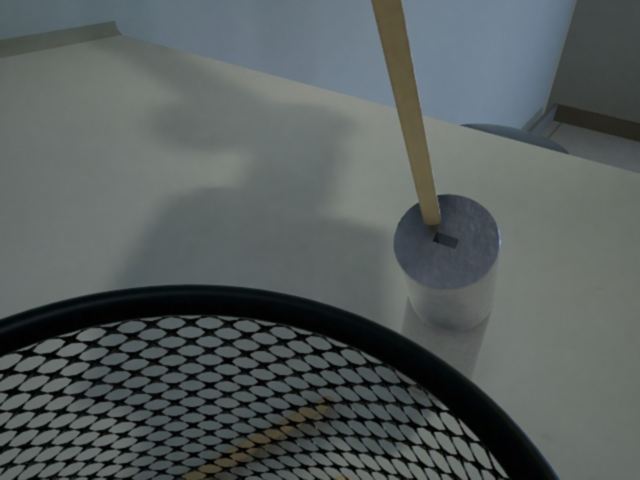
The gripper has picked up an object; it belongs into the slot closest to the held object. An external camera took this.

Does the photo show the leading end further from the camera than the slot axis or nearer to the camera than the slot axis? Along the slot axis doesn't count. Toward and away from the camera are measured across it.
Further

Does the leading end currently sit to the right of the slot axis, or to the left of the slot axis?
Left

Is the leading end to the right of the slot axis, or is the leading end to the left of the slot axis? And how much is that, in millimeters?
Left, 2.8 mm

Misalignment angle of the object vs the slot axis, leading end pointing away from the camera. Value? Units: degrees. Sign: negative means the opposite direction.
-2

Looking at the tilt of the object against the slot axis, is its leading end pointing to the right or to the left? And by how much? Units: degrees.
Right, 1°

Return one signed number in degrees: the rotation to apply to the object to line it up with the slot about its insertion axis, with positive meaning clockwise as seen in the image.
25

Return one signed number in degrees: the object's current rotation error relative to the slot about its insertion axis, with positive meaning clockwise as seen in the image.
-25
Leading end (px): (432, 223)
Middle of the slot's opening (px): (445, 240)
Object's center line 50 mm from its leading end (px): (411, 117)
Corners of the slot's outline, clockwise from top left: (436, 231), (459, 239), (455, 249), (432, 241)
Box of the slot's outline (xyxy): [432, 231, 459, 249]
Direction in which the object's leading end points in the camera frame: [0.25, 0.42, 0.87]
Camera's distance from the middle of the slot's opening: 17.3 cm
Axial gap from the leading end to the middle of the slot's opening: 0.9 mm
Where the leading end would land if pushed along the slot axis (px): (433, 224)
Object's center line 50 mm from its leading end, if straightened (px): (417, 124)
